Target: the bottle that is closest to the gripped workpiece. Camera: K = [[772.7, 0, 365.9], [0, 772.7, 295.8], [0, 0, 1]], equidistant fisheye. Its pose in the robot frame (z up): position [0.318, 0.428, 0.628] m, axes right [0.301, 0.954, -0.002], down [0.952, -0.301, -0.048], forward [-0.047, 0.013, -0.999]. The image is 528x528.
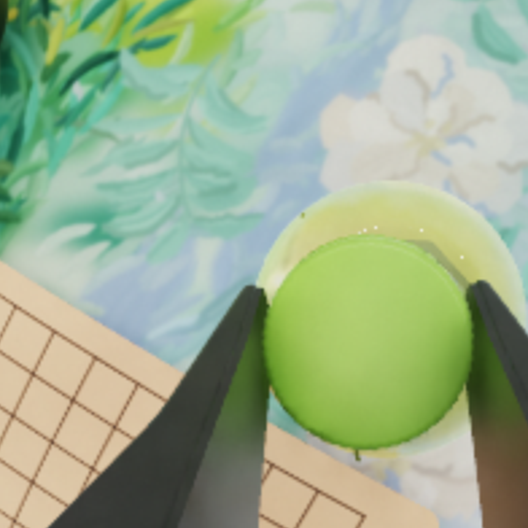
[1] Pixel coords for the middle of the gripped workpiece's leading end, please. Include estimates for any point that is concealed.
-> [367, 336]
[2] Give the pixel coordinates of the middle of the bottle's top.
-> [397, 314]
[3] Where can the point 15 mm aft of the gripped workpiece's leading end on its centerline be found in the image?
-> [368, 344]
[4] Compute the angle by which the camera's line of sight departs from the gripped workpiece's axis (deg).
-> 4.4 degrees
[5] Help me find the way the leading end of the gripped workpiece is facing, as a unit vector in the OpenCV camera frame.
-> [-0.01, -0.02, 1.00]
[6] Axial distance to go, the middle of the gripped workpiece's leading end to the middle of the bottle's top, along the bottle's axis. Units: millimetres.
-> Unclear from nearly end-on: about 0 to 7 mm. A look from the side would settle it.
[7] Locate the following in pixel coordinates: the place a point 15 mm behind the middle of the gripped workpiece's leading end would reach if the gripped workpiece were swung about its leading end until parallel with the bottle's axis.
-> [367, 337]
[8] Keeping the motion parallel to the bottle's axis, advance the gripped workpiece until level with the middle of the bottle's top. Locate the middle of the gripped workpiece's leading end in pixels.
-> [367, 336]
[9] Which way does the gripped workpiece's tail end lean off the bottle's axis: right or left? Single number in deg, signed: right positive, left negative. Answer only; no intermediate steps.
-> 0.4
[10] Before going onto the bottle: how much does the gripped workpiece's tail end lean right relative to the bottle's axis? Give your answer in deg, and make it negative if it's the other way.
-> 0.4
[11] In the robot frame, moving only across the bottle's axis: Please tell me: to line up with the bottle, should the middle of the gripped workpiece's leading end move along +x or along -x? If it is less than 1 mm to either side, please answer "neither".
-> -x
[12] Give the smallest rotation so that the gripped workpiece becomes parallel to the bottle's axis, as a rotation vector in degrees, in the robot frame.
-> [-1, -4, 0]
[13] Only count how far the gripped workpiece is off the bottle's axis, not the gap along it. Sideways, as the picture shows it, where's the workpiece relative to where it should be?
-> Too far left
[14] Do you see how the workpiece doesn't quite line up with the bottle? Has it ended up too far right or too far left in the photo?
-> It's ended up too far left.
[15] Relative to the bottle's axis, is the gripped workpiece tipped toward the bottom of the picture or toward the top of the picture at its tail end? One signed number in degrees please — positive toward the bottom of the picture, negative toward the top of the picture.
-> 4.2
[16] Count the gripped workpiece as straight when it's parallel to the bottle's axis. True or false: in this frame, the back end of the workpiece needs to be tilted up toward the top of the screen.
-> True
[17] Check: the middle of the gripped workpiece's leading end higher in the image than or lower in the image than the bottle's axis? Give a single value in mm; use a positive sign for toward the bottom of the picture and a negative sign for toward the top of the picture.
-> 3.7
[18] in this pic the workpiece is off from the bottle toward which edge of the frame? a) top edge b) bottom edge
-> b
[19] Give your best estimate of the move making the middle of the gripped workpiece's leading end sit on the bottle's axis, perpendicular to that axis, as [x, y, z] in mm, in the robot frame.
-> [-2.1, 5.9, 0.0]
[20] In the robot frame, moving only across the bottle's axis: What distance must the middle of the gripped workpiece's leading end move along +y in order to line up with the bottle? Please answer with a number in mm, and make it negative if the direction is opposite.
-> 5.9
